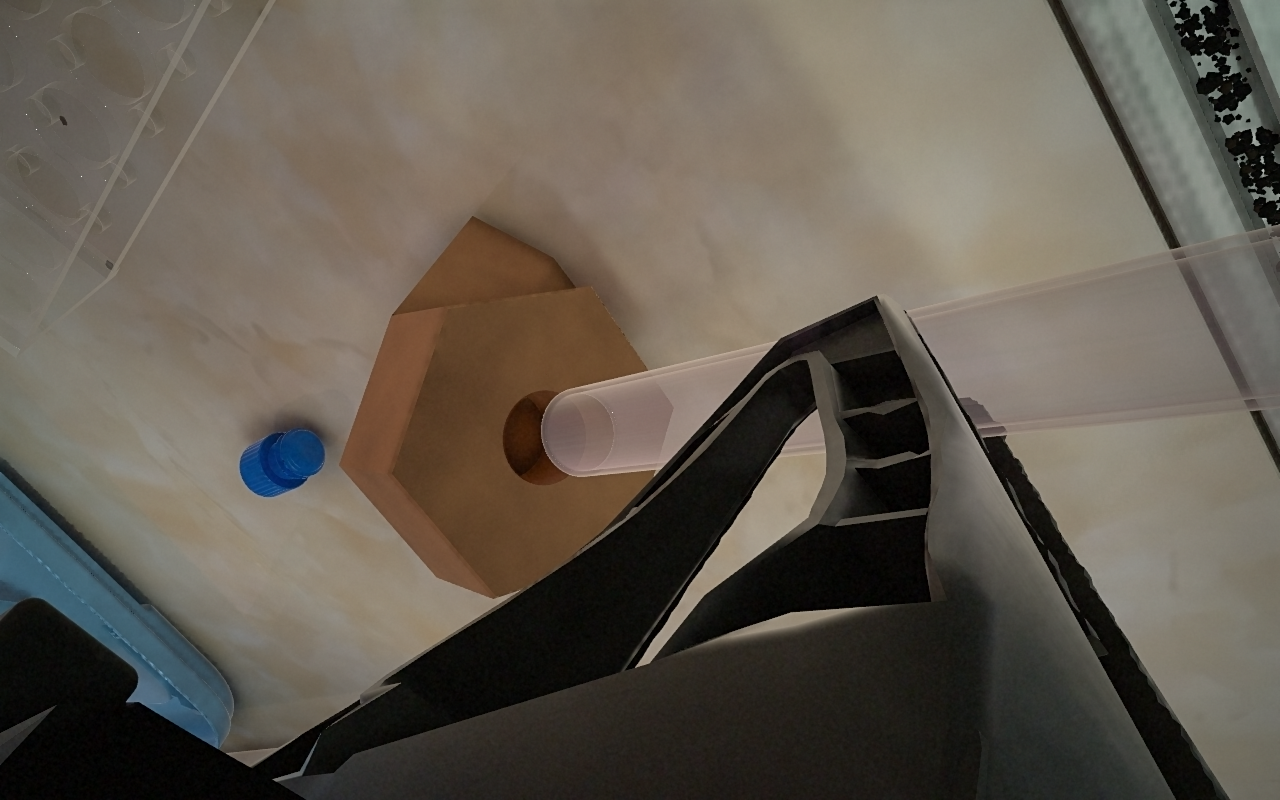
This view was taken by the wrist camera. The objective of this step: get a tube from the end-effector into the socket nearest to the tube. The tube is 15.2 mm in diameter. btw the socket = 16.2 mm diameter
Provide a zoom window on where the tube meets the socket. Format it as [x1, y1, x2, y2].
[420, 270, 770, 620]
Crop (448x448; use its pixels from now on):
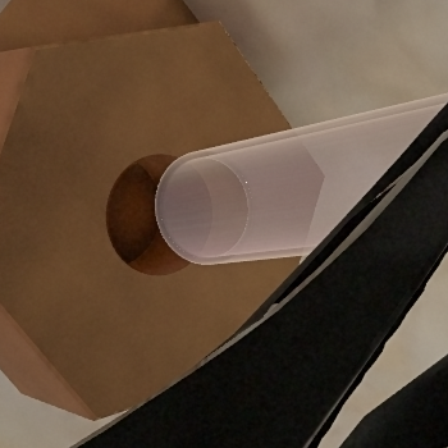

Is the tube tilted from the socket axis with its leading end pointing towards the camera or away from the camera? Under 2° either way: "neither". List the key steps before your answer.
If it were straight, the tube would be seen about 31° from end-on
It's seen about 30° from end-on
Its back end leans 31 - 30 = 1° towards the camera, so its leading end points away from the camera
Answer: neither

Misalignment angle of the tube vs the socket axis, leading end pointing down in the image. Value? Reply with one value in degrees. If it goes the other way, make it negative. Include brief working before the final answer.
Leading end at (205, 207)
30 mm back along its center line: (336, 185)
If it were straight, that would be at (342, 216)
The difference has a component of 30.0 px up in the image
At about 8.78 px/mm, that's 30.0 / 8.78 = 3.4 mm
Its back end leans asin(3.4 / 30) = 7° that way, so its leading end points down in the image
Answer: +7

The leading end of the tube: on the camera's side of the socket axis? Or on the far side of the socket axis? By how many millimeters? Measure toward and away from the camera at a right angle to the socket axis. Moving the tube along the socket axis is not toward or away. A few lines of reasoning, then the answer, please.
Leading end at (205, 207), socket at (160, 214)
Gap along the axis ≈ 2.9 mm
Pushed straight in, it lands at (194, 207)
Its miss has a component of 32.8 px away from the camera
Scale that way ≈ 6.47 px/mm
Offset = 32.8 / 6.47 = 5.1 mm
Answer: Far side, 5.1 mm
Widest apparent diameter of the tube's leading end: 114 px
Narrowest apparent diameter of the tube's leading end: 98 px
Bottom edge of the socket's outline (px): (156, 275)
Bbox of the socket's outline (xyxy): [105, 153, 212, 275]
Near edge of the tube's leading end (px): (154, 204)
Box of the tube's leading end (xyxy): [154, 151, 253, 264]
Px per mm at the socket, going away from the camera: 6.6
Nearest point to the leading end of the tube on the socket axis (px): (171, 215)
